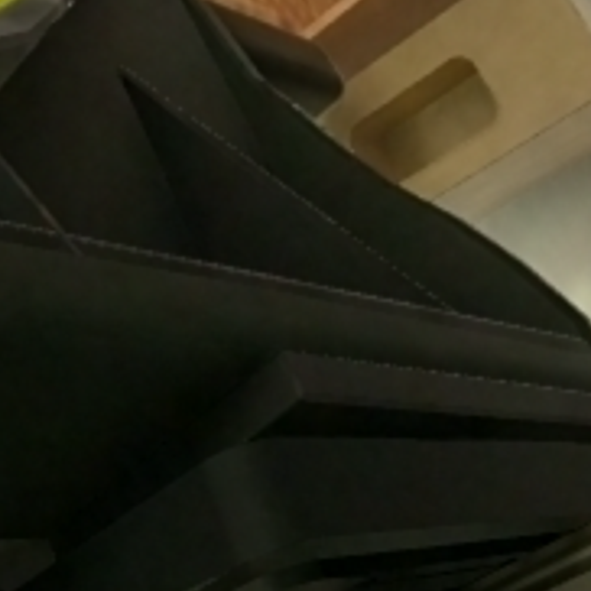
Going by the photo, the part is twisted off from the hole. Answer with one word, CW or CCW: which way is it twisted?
CCW
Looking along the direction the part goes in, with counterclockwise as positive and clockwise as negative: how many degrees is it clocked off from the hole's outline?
5°
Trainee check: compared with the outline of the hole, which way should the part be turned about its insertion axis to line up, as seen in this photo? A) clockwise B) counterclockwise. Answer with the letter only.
A
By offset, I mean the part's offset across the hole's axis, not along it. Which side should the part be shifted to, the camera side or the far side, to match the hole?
The camera side, 17.4 mm.
